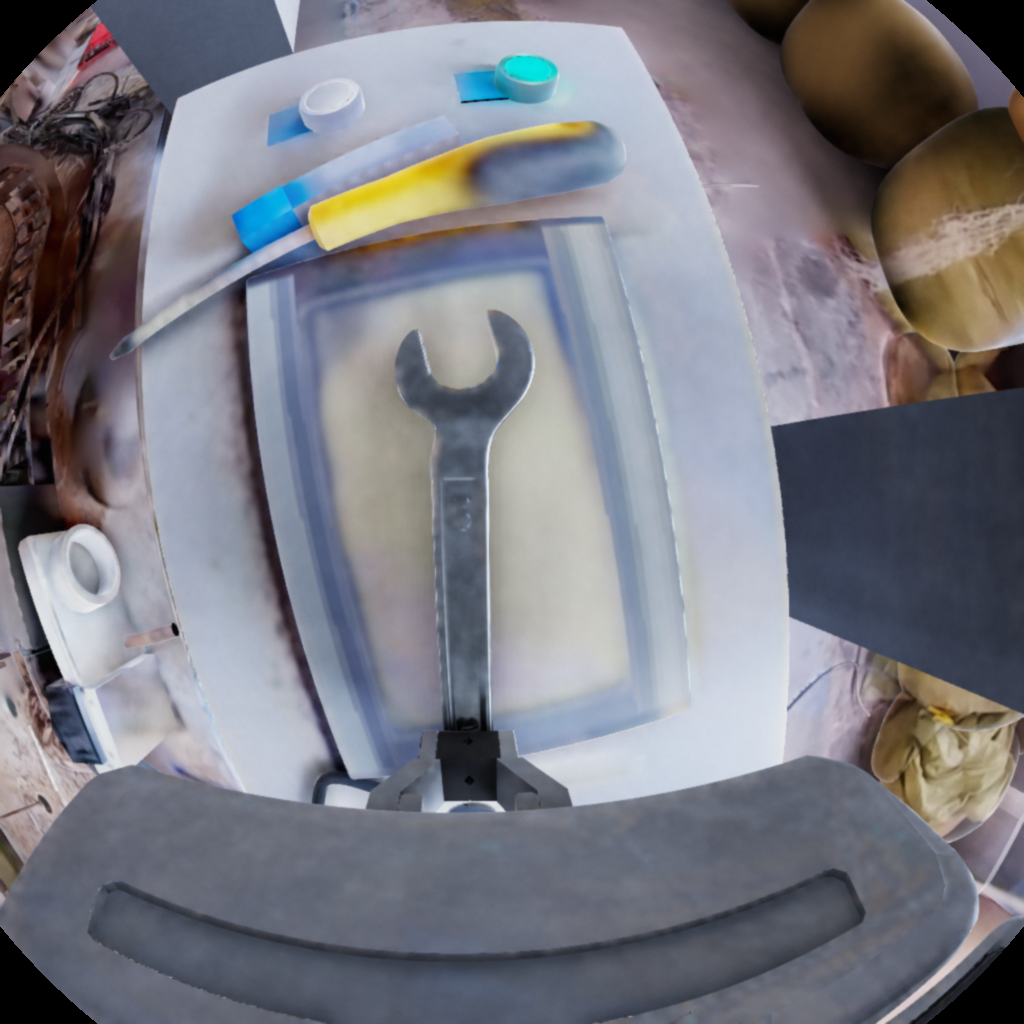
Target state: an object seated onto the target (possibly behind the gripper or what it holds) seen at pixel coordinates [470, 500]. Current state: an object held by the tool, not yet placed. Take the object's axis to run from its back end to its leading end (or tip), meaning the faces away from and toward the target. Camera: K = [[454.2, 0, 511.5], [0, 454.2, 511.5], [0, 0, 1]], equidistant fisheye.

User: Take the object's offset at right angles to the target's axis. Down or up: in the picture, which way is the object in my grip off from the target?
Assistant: down
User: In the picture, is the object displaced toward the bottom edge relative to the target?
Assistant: Yes
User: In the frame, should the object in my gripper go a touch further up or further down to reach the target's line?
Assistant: up
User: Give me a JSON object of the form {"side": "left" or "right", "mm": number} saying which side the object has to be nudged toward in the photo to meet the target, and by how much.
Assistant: {"side": "right", "mm": 1.4}
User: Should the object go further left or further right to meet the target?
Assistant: right
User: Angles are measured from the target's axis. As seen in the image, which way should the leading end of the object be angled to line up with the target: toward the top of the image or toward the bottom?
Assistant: bottom
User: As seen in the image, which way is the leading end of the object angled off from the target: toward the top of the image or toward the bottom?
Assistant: top
